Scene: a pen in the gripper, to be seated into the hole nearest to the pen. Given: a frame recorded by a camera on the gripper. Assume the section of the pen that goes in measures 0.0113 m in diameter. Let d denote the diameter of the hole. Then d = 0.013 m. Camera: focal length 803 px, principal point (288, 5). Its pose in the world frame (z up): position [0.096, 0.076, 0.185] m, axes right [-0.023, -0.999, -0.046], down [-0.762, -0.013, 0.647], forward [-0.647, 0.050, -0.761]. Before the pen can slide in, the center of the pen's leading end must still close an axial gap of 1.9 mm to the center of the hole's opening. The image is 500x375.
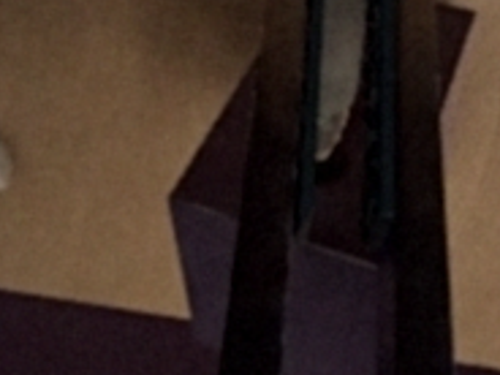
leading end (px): (320, 153)
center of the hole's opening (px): (320, 161)
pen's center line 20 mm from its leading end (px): (328, 87)
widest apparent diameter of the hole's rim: 58 px
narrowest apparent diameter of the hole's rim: 46 px
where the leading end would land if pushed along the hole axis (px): (320, 159)
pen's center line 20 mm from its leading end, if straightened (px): (320, 92)

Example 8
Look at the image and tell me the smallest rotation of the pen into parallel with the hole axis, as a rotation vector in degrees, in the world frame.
[0, -4, 5]

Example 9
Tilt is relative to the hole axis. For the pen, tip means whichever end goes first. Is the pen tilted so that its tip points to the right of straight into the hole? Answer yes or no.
no

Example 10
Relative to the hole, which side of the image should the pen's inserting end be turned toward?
Right

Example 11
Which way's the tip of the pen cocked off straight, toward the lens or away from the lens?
Toward

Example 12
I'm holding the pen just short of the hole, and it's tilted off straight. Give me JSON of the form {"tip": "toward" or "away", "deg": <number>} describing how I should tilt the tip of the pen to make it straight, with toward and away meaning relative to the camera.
{"tip": "away", "deg": 4}

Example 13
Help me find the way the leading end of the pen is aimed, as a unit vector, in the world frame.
[-0.99, 0.09, 0.07]

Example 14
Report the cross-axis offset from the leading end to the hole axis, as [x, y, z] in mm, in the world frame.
[0.0, 0.0, 0.5]
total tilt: 6 degrees
